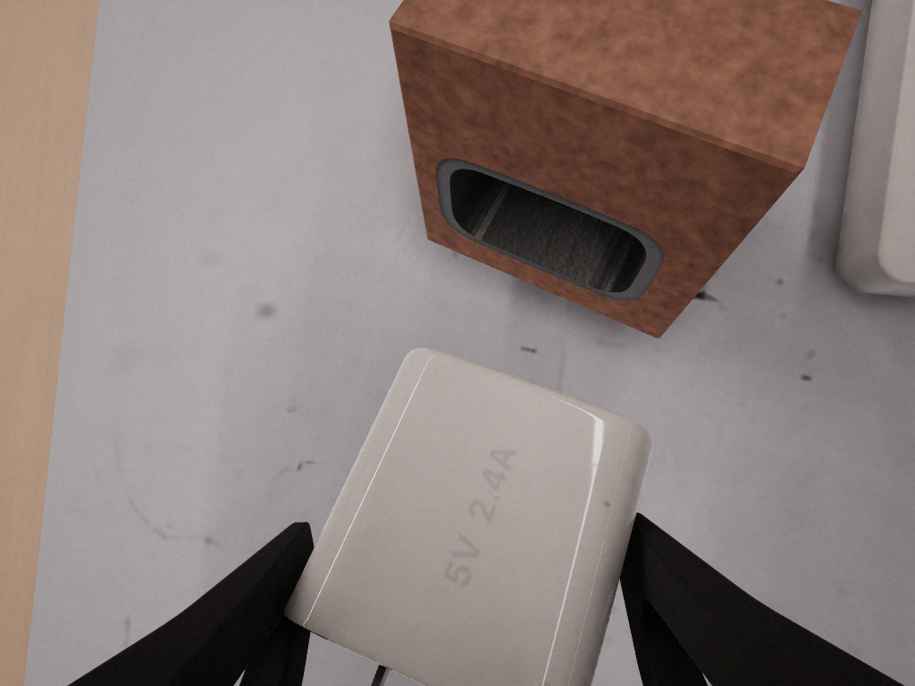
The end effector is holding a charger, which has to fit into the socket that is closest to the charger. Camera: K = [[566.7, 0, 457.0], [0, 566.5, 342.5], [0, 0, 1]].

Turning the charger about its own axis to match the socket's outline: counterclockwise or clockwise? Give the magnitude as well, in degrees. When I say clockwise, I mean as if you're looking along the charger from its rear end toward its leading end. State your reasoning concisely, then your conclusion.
Across its leading end, its midline runs from (412, 364) to (644, 447)
Matched to the socket, that would run from (412, 363) to (643, 448)
So it's rolled about 2° counterclockwise
Answer: 2° clockwise
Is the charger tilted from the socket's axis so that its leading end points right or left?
left
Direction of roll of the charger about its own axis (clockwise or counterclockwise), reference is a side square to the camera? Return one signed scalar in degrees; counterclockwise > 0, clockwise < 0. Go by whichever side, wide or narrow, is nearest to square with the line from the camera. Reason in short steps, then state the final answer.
Across its leading end, its midline runs from (412, 364) to (644, 447)
Square to the camera, that would run from (412, 362) to (643, 449)
So it's rolled about 2° counterclockwise
Answer: 2
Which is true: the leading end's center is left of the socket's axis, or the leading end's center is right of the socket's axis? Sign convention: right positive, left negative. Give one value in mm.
13.4
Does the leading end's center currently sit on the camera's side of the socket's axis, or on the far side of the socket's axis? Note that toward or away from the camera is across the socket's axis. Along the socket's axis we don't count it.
camera's side
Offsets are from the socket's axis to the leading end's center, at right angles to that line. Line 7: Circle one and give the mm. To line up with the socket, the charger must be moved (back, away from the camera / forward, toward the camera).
Back, away from the camera, 17.9 mm
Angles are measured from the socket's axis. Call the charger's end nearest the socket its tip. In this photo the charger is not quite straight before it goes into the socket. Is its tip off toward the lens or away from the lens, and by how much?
Away from the lens, 6°
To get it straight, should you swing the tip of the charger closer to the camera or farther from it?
closer
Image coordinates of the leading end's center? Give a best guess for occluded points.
(524, 404)
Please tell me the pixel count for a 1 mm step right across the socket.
4.0
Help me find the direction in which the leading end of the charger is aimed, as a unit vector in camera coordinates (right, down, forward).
[0.37, -0.84, 0.40]
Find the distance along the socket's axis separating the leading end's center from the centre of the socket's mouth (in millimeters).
46.0
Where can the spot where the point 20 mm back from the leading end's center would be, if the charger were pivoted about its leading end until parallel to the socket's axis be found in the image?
(479, 498)
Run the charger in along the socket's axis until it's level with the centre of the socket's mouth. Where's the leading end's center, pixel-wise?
(611, 221)
